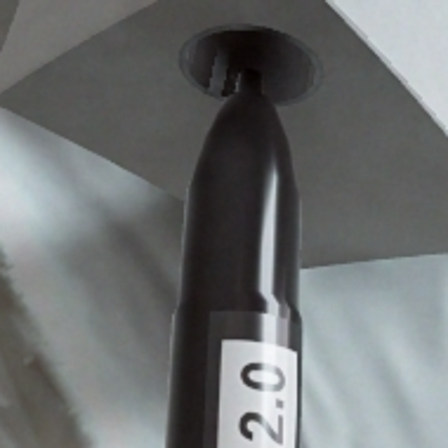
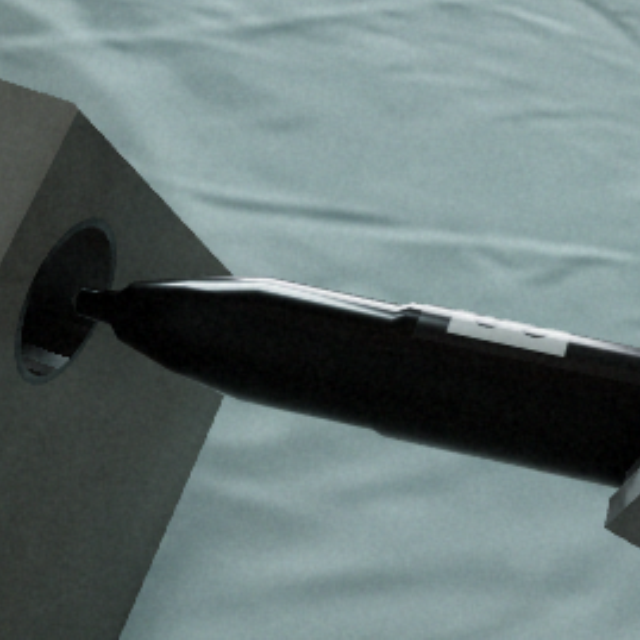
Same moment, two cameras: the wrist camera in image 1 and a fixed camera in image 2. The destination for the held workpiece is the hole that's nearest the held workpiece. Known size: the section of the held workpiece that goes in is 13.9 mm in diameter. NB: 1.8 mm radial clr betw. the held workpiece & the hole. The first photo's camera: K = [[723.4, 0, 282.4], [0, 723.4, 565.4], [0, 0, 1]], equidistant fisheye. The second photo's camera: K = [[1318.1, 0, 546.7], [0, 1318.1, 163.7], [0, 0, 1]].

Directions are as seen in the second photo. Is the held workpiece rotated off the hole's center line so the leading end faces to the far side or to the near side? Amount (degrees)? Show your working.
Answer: If it were straight, the held workpiece would be seen about 65° from end-on
It's seen about 67° from end-on
Its rear end leans 67 - 65 = 2° to the far side, so its leading end points to the near side
Answer: near side, 2 deg

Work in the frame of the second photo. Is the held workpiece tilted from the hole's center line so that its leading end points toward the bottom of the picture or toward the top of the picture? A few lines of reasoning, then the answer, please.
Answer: Leading end at (71, 298)
50 mm back along its center line: (506, 392)
If it were straight, that would be at (489, 446)
The difference has a component of 57.2 px toward the top of the picture
At about 9.47 px/mm, that's 57.2 / 9.47 = 6.0 mm
Its rear end leans asin(6.0 / 50) = 7° that way, so its leading end points toward the bottom of the picture
Answer: down

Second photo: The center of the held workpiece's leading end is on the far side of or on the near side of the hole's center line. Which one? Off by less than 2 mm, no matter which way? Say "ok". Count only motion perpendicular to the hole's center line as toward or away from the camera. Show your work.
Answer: The second photo: leading end at (71, 298), hole at (68, 300)
The first photo: leading end at (250, 69), hole at (250, 69)
Let g be the gap along the axis, d the offset away from the second photo's camera, and s the offset downward in the second photo
s ≈ -0.3 mm
In the second photo it looks 0.2 mm out along the axis: 0.91 g + 0.42 d = 0.2
In the first photo it looks 0.0 mm across the axis (right is positive): 0.78 d - 0.62 s = 0.0
Solving: g = 0.3 mm, d = -0.2 mm
Answer: ok
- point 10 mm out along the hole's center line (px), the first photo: (239, 127)
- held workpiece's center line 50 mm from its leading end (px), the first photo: (233, 422)
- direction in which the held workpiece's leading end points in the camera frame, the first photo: [0.02, -1.00, 0.03]
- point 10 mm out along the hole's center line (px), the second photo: (148, 329)
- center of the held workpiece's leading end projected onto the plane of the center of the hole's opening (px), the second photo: (68, 298)
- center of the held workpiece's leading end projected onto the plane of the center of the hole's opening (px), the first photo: (251, 67)

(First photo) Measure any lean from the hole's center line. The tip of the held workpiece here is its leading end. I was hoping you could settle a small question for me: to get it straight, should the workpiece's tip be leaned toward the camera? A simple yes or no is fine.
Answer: Yes

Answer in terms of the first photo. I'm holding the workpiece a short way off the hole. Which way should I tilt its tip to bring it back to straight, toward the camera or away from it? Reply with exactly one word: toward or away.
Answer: toward
